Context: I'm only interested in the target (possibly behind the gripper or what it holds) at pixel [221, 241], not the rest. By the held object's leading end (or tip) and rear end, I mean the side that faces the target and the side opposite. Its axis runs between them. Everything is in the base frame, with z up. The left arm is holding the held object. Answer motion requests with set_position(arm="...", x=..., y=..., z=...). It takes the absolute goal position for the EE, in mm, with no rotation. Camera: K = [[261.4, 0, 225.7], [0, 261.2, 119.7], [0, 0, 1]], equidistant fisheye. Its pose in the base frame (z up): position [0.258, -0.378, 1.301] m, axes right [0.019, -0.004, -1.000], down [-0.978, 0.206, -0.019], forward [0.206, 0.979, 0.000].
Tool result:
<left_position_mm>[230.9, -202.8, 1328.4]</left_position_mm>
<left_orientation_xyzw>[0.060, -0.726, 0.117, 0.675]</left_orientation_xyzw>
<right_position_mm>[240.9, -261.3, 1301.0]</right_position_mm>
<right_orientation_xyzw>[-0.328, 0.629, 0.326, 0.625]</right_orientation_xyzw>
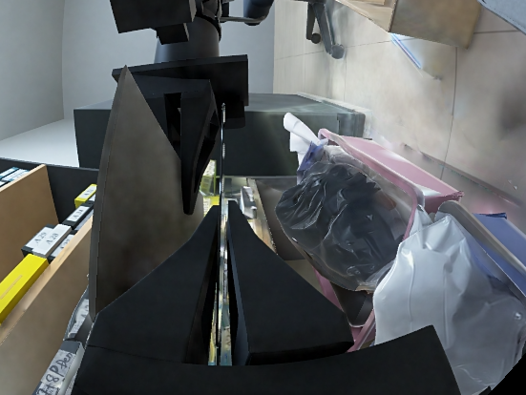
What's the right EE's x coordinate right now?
240.9 mm
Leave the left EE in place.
set_position(arm="left", x=230.9, y=-202.8, z=1328.4)
